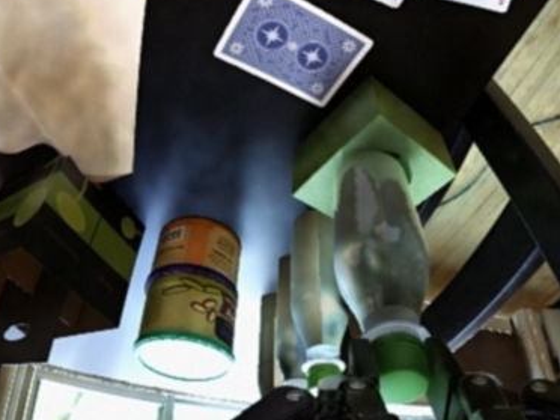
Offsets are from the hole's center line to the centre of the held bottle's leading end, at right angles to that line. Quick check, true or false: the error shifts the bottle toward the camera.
True
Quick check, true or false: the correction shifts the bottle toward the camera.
False
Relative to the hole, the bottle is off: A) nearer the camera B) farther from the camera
A
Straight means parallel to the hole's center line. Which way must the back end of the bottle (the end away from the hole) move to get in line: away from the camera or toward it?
Away from the camera
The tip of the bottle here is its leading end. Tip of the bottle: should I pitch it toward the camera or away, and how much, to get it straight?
Toward, 14.2°
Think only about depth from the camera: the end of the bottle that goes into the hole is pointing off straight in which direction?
Away from the camera
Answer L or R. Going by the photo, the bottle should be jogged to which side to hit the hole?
R
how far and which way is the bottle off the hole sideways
4.7 mm left
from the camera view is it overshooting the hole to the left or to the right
to the left
